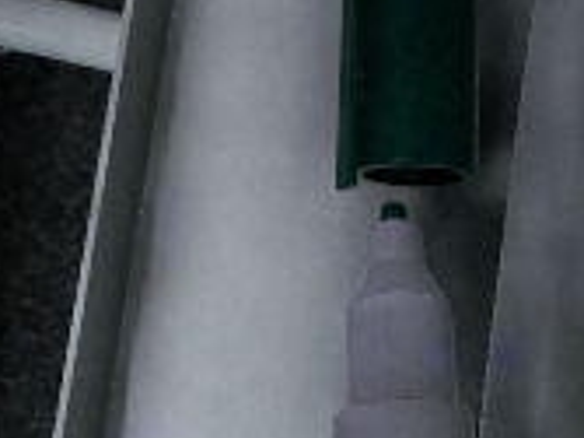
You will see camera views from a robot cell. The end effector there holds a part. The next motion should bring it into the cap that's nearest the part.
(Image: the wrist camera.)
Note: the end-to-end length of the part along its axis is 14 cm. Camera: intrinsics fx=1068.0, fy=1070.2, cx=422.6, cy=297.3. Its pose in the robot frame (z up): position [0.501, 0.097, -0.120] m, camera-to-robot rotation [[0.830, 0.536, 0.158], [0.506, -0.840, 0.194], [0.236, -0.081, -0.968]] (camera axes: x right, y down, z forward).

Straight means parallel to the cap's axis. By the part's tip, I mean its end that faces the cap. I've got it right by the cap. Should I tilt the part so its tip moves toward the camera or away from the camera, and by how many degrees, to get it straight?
Tip toward the camera, 19°
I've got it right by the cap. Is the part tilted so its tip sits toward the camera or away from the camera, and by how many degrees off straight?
Tip away from the camera, 19°
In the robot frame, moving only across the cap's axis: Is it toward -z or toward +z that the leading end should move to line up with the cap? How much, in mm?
-z, 3.7 mm
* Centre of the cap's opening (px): (413, 176)
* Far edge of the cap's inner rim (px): (412, 185)
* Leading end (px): (392, 203)
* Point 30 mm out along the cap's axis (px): (406, 393)
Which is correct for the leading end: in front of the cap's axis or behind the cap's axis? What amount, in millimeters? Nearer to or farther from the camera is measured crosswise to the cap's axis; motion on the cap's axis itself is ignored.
Hard to tell from this view: probably between 8.0 mm in front and 3.0 mm behind. A closer look or another angle would help.
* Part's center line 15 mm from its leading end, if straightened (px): (389, 315)
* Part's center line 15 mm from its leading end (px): (397, 306)
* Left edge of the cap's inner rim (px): (363, 174)
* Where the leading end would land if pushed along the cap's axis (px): (394, 169)
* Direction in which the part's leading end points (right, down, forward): [-0.05, -0.91, 0.40]
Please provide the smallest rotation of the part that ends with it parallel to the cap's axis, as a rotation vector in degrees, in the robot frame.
[17, 10, 0]
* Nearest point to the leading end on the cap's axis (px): (412, 209)
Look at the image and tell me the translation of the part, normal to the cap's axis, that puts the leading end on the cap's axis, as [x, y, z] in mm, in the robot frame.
[3.1, 1.8, -3.7]
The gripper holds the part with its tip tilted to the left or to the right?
The tip is tilted to the left.
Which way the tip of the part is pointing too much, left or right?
It points too much to the left.
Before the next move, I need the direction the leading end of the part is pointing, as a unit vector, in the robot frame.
[-0.47, 0.82, -0.33]
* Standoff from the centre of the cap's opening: 4.7 mm
